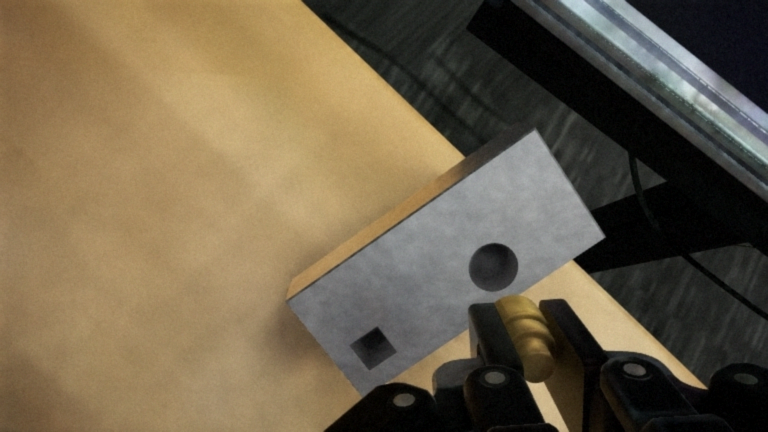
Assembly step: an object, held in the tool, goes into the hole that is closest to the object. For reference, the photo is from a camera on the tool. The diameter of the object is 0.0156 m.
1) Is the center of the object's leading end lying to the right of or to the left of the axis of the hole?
left

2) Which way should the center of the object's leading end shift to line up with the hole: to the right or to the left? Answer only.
right

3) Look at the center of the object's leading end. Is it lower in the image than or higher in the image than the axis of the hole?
lower

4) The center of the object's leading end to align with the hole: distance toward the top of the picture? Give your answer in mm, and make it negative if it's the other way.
4

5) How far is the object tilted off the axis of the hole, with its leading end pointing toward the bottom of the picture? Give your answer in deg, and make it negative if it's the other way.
-3.6

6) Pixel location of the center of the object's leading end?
[512, 320]

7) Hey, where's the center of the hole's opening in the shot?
[493, 267]

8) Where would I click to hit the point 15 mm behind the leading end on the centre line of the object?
[526, 348]

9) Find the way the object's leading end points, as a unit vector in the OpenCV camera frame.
[-0.04, -0.29, 0.96]

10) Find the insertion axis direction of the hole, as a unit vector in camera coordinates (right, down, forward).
[-0.04, -0.23, 0.97]

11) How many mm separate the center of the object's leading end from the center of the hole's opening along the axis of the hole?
34 mm

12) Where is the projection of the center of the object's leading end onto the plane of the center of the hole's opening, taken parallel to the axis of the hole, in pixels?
[487, 279]

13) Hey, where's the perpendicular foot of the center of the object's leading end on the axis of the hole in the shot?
[519, 306]

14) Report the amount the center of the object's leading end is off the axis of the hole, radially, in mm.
5
